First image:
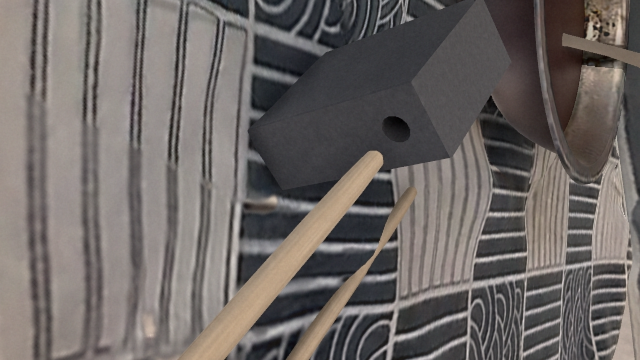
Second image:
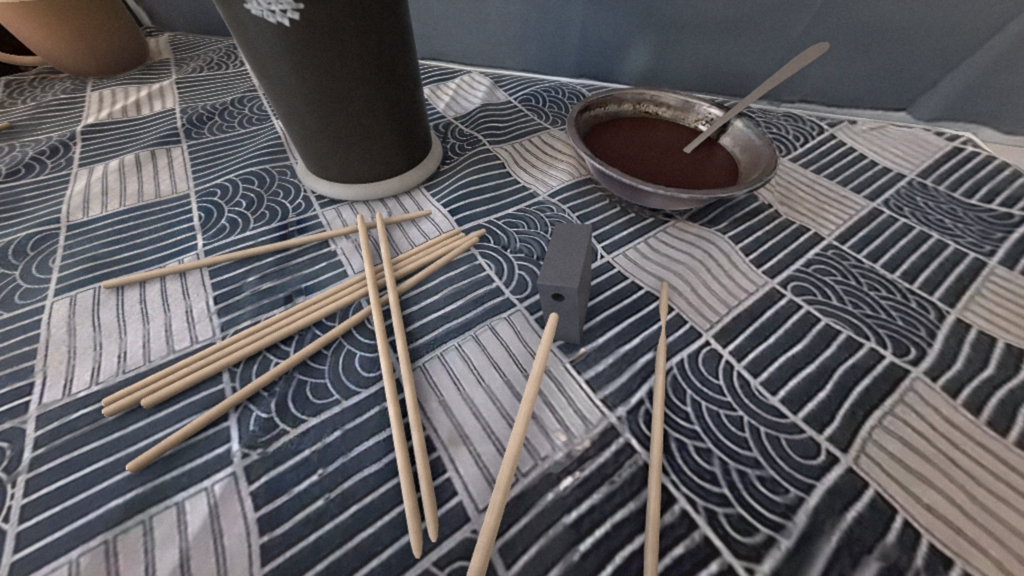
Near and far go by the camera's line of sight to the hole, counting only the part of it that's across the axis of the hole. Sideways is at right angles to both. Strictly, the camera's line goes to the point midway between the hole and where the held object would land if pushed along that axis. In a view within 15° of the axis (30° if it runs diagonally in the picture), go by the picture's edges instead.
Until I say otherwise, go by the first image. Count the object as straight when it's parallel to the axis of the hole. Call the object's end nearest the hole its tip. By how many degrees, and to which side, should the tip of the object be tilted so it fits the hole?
3° to the left
